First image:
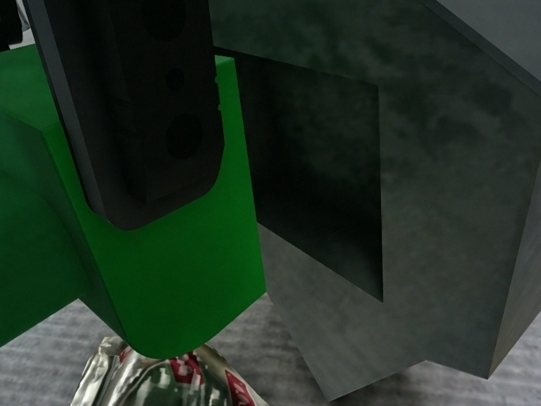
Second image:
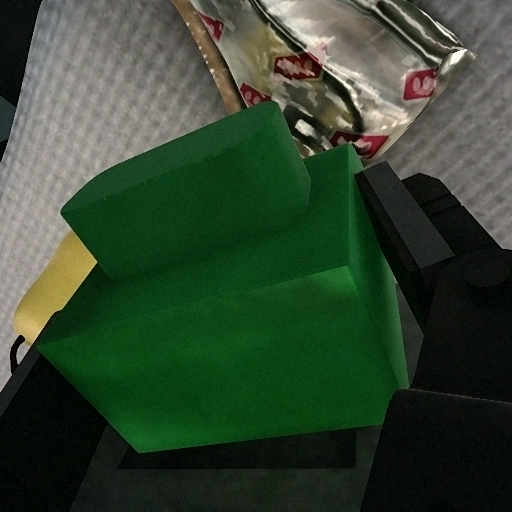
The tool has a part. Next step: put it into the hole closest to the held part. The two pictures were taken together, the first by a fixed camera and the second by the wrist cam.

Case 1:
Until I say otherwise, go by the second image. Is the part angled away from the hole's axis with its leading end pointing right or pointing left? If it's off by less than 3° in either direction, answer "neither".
Right

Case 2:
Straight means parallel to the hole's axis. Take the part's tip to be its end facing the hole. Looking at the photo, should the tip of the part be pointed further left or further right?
It should be pointed further left.

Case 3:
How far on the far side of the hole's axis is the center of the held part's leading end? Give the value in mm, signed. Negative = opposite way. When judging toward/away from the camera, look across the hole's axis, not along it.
-16.4

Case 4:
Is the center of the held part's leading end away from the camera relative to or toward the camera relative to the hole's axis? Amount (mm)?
Toward, 16.4 mm

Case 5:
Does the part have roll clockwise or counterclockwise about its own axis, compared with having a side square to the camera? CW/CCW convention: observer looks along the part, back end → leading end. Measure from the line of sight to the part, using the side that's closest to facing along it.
Clockwise

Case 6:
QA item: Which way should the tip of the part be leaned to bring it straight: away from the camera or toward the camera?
The tip should be leaned 3° toward the camera.

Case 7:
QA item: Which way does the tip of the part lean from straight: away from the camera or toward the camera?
The tip leans 3° away from the camera.

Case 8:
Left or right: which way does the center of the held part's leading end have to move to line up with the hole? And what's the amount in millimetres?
Left, 11.3 mm

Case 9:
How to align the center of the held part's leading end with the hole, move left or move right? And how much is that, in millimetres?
Left, 11.3 mm
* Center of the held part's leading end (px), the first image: (169, 159)
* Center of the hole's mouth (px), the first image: (285, 168)
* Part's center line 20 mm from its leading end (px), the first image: (102, 192)
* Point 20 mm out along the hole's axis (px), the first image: (229, 204)
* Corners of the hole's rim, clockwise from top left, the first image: (191, 40), (378, 84), (383, 303), (238, 210)
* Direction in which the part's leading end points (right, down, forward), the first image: [0.67, -0.46, 0.58]
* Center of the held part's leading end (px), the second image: (276, 334)
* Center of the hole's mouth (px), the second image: (251, 379)
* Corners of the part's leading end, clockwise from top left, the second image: (203, 288), (389, 237), (414, 420), (137, 453)
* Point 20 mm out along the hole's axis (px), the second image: (232, 329)
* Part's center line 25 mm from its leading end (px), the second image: (234, 261)
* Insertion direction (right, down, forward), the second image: [0.28, 0.86, 0.43]
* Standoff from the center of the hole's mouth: 24.7 mm
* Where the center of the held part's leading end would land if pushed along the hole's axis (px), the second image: (299, 401)
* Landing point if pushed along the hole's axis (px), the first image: (240, 120)

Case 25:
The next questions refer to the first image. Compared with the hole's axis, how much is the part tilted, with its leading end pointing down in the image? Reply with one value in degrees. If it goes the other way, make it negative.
1
